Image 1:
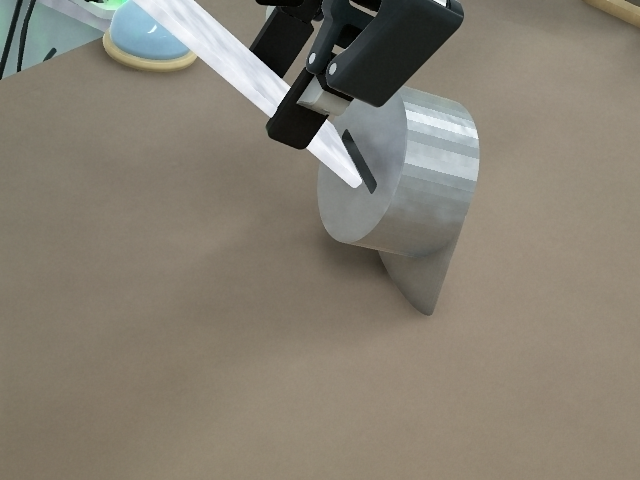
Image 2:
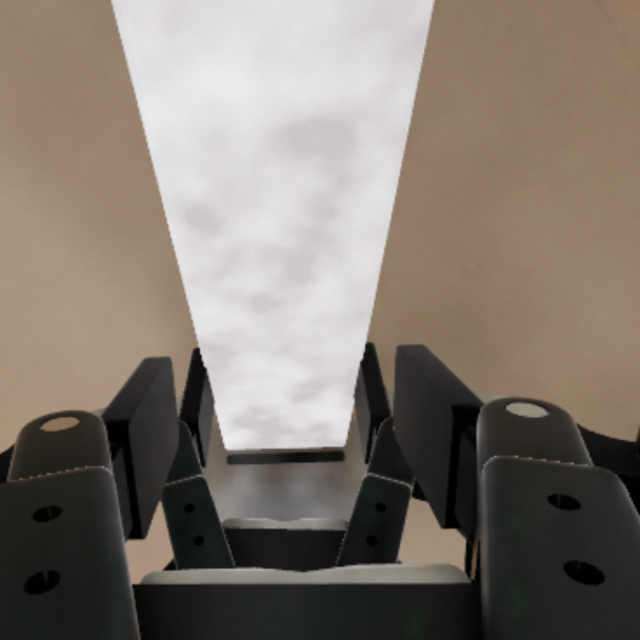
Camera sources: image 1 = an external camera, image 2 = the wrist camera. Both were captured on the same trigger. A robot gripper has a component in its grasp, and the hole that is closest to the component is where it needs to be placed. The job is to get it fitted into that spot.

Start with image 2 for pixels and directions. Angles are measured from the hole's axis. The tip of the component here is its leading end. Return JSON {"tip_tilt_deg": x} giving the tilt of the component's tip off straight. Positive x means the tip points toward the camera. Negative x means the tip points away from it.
{"tip_tilt_deg": -24}
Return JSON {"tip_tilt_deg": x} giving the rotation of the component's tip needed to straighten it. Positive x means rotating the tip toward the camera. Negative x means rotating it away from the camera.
{"tip_tilt_deg": 24}
